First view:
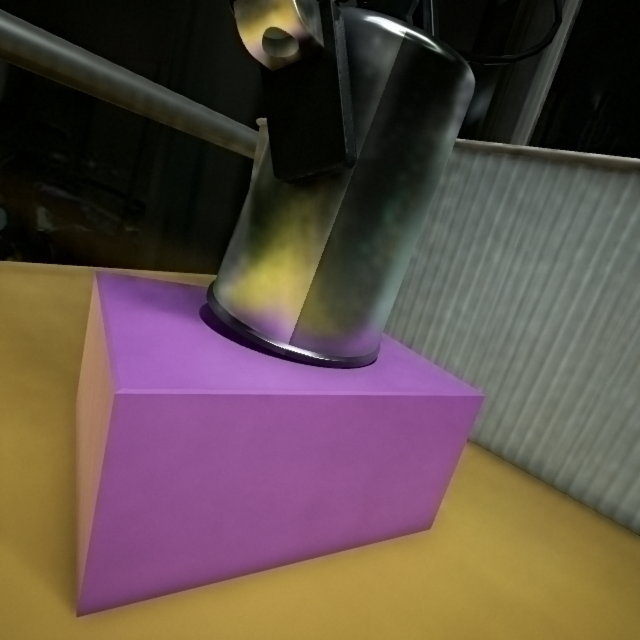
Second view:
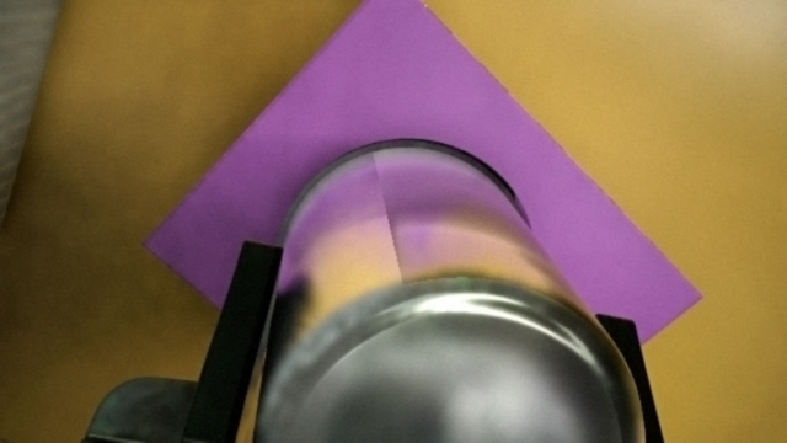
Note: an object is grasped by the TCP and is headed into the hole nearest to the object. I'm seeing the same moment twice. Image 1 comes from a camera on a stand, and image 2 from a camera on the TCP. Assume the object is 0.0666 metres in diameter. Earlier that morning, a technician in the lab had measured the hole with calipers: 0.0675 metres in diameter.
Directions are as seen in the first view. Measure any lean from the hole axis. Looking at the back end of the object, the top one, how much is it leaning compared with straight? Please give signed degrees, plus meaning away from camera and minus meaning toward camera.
-6°

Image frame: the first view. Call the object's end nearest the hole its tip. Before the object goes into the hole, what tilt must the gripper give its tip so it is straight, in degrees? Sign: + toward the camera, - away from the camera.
+6°

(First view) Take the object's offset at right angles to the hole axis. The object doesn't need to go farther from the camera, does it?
No, it doesn't.

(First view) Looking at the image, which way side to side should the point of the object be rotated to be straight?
Right

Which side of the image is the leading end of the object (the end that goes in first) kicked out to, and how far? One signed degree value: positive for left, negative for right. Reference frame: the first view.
5°

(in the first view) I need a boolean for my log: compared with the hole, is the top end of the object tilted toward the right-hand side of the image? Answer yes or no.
yes

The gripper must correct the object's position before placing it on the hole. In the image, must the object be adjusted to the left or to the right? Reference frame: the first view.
To the left
